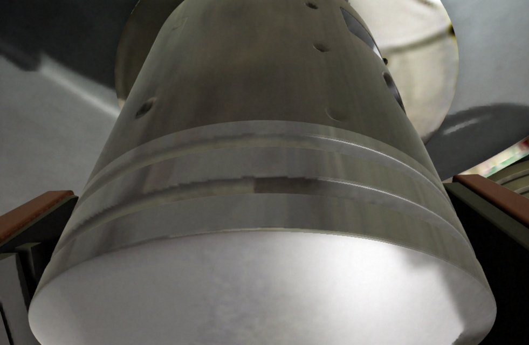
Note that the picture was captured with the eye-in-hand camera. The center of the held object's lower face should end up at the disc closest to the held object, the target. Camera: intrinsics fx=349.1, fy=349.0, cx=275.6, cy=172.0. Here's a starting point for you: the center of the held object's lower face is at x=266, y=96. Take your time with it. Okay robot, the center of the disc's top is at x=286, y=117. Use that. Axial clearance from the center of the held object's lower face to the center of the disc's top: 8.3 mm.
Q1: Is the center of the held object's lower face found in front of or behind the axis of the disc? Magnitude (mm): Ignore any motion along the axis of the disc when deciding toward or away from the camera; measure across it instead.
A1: 15.0 mm in front
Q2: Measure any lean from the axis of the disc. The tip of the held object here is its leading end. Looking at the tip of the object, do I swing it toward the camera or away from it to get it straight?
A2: Toward
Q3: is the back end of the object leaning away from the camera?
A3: no
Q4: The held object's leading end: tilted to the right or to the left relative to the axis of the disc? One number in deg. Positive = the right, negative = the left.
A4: 0
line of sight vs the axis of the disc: 42 deg
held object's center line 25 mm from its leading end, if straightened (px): x=266, y=173
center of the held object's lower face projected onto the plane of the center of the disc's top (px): x=266, y=76
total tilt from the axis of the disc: 5 deg
